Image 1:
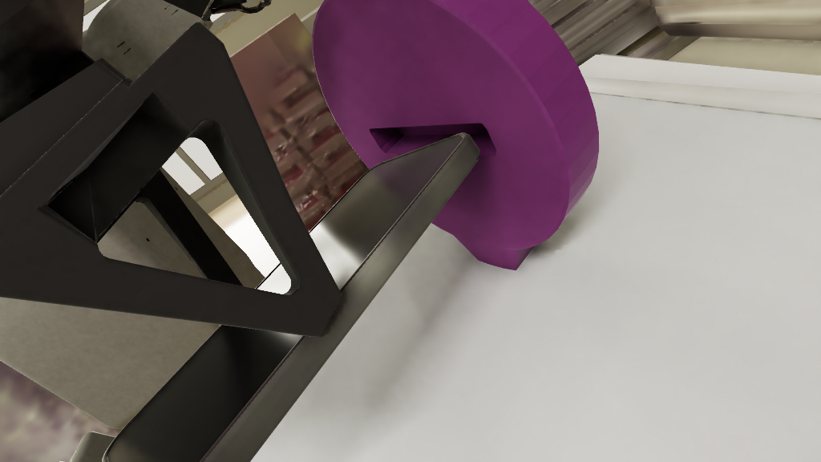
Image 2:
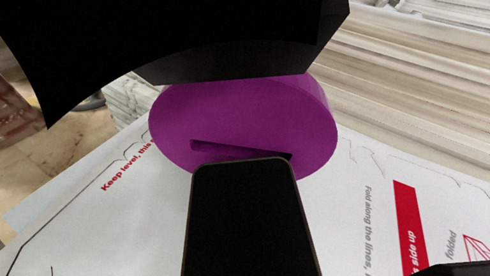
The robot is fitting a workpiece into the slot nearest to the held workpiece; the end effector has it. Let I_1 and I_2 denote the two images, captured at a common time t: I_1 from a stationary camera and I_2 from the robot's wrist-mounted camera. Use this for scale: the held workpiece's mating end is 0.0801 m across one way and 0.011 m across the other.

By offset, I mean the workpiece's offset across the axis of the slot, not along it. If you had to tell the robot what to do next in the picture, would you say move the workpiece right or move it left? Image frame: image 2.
I'd say move it left.

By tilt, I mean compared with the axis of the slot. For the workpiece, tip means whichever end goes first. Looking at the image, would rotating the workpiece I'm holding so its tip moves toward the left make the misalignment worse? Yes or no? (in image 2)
Yes

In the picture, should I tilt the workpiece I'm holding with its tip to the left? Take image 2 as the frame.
No

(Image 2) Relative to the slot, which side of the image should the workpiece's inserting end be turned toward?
Right

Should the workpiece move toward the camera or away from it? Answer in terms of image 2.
toward

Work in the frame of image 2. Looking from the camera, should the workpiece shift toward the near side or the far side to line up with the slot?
Near side

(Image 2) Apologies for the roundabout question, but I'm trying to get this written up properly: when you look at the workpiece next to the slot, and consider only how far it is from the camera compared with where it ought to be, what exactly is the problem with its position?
It's too far from the camera

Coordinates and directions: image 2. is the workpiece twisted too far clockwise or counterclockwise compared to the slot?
counterclockwise
